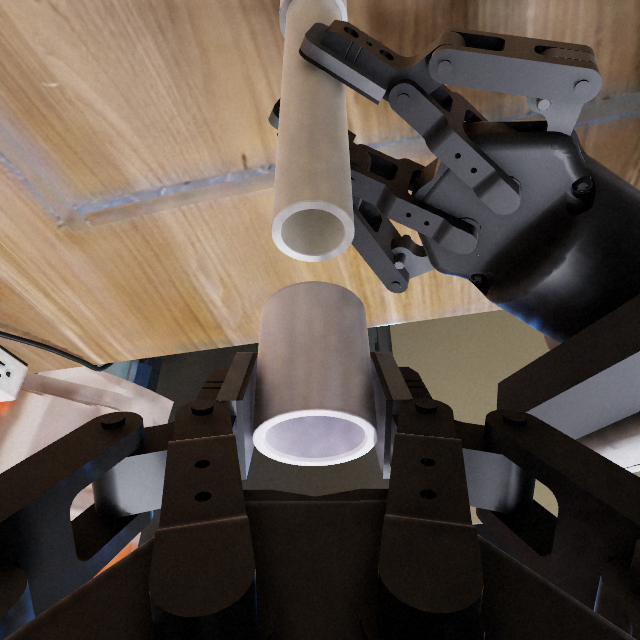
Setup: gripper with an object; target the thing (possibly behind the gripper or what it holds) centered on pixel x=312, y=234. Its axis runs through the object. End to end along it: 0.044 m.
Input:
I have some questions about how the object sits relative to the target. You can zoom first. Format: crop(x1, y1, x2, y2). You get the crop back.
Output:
crop(150, 150, 510, 510)
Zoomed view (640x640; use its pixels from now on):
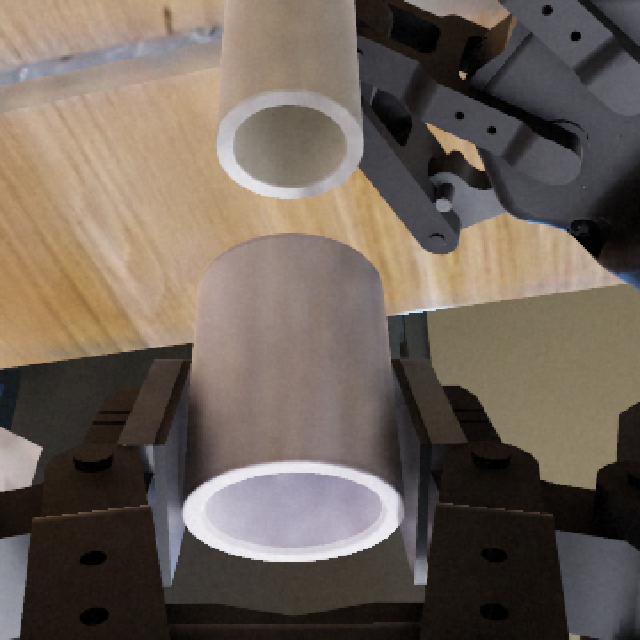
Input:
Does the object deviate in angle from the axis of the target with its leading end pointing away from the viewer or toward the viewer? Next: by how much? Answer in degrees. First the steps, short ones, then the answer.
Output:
Leading end at [290, 295]
30 mm back along its center line: [292, 438]
If it were straight, that would be at [289, 444]
The difference has a component of 5.1 px toward the viewer
At about 2.8 px/mm, that's 5.1 / 2.8 = 1.8 mm
Its tail end leans asin(1.8 / 30) = 3° that way, so its leading end points away from the viewer
So: 3° away
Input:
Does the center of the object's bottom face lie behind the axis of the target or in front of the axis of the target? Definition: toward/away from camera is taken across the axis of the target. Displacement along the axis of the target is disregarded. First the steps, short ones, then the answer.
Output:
Leading end at [290, 295], target at [289, 149]
Gap along the axis ≈ 20.6 mm
Pushed straight on, it lands at [290, 210]
Its miss has a component of 60.3 px away from the viewer
Scale that way ≈ 3.66 px/mm
Offset = 60.3 / 3.66 = 16.5 mm
So: behind
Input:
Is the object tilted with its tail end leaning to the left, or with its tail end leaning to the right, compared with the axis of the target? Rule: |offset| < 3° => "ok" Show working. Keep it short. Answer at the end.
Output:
Leading end at [290, 295]
30 mm back along its center line: [292, 438]
If it were straight, that would be at [289, 444]
The difference has a component of 2.8 px to the right
At about 6.16 px/mm, that's 2.8 / 6.16 = 0.5 mm
Its tail end leans asin(0.5 / 30) = 1° that way, so its leading end points to the left
So: ok
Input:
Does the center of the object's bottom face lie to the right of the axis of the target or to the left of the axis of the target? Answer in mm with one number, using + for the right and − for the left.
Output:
0.4
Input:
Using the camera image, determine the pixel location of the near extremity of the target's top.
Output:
[289, 92]
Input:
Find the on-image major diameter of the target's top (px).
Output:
148
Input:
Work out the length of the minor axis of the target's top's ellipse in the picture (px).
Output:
106
